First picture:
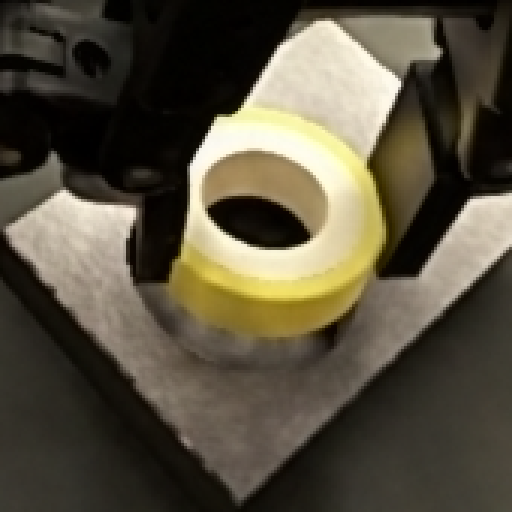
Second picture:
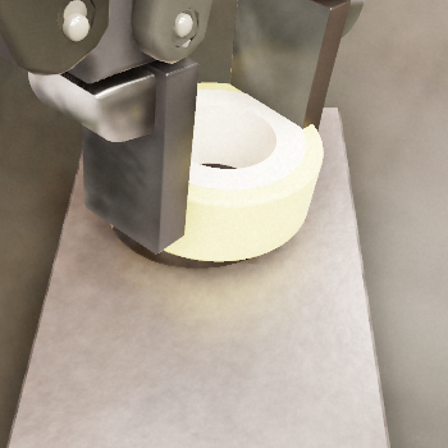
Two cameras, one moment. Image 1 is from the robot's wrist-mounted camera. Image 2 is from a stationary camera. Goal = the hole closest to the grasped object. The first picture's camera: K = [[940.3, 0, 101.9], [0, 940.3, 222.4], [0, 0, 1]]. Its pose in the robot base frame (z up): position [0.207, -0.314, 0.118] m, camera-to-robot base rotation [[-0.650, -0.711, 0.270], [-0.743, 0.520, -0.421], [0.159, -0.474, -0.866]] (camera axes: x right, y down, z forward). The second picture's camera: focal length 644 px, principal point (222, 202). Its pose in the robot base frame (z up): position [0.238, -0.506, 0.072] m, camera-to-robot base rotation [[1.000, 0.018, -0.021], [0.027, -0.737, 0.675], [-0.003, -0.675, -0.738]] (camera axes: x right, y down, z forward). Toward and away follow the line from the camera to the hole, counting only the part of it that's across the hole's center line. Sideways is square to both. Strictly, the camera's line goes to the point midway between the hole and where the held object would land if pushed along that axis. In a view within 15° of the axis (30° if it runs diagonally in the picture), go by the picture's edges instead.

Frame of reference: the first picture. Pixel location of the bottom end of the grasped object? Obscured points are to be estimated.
(253, 242)
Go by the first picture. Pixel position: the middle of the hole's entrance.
(243, 266)
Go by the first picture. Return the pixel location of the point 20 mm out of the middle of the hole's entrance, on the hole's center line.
(277, 215)
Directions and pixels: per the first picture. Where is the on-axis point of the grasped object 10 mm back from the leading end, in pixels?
(262, 213)
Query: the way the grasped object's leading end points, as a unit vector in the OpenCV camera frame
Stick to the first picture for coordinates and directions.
[-0.02, 0.53, 0.85]
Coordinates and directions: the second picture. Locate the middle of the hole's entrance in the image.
(205, 193)
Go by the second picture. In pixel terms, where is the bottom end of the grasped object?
(213, 194)
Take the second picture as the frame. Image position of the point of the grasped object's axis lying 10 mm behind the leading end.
(219, 160)
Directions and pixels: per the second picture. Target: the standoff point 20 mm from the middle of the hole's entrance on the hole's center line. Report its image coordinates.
(203, 127)
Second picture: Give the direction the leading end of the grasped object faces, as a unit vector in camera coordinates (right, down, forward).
[-0.13, 0.71, 0.69]
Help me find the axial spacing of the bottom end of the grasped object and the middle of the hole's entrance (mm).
3.3
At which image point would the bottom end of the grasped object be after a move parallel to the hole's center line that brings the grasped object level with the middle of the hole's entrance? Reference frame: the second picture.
(213, 204)
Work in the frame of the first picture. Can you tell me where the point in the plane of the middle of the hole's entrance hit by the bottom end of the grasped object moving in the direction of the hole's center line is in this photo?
(248, 250)
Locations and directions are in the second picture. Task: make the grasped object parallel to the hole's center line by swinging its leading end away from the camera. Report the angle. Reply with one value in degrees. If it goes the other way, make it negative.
3
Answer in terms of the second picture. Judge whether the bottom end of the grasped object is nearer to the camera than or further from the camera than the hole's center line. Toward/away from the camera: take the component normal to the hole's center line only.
Nearer
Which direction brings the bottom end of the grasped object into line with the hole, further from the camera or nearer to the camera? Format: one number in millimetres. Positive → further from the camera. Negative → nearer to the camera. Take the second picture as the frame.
3.3
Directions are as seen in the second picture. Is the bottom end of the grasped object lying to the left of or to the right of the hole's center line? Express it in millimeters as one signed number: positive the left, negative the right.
-1.7
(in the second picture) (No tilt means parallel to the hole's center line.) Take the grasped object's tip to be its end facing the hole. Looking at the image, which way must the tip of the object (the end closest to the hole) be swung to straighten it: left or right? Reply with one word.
right
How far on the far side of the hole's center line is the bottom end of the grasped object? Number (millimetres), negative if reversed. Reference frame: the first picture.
3.6
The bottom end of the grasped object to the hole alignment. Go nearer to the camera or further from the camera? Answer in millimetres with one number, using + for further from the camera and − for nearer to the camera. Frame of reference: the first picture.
-3.6
